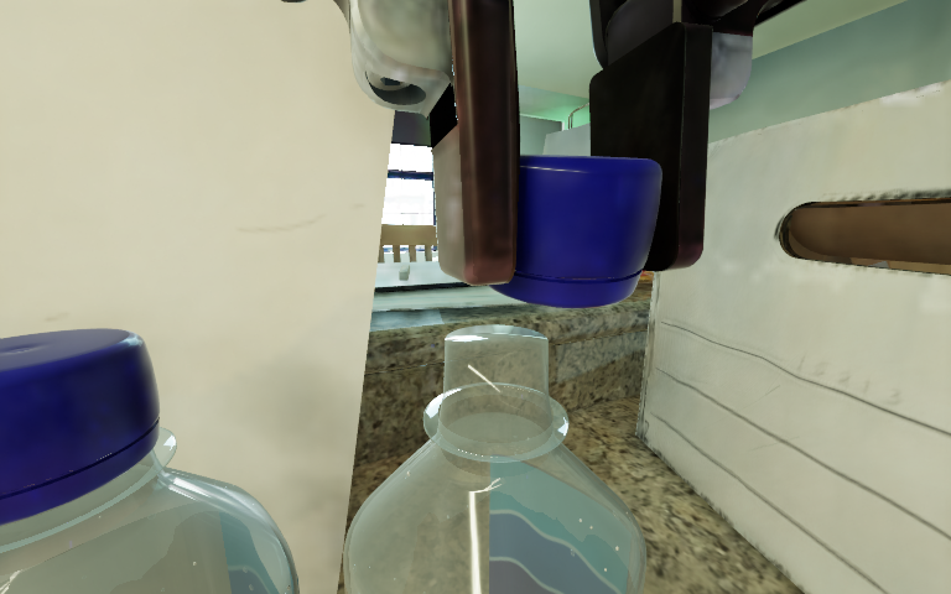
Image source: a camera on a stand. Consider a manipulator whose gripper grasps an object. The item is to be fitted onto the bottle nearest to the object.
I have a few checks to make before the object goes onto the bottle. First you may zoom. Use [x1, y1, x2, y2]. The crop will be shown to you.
[320, 40, 820, 540]
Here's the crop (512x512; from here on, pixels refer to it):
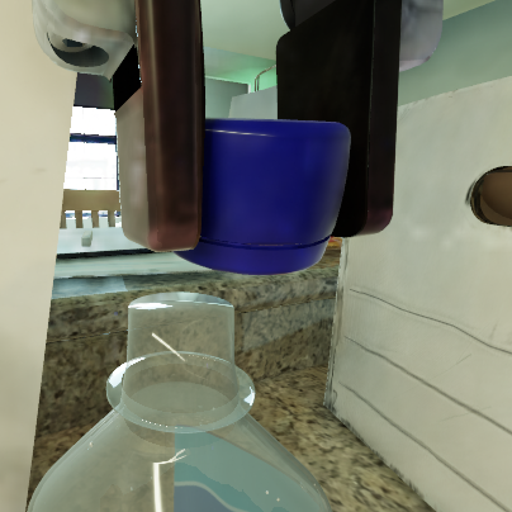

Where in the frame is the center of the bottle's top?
(181, 305)

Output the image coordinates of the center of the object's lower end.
(240, 245)

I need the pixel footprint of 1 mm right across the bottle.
4.6

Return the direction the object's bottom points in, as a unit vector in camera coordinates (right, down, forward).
[-0.03, 0.92, 0.38]

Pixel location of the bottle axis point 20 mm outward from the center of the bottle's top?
(182, 212)

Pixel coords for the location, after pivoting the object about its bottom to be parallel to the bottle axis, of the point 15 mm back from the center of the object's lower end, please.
(243, 161)

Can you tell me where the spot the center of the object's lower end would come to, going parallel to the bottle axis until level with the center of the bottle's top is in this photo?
(237, 319)

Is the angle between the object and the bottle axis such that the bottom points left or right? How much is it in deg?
Left, 3 deg

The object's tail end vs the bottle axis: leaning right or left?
Right

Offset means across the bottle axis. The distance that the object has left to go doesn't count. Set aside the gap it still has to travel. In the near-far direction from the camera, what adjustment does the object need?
Move it farther from the camera.

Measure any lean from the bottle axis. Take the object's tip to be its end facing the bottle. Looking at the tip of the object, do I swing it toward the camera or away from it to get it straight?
Toward

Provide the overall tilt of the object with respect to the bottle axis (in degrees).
12 deg
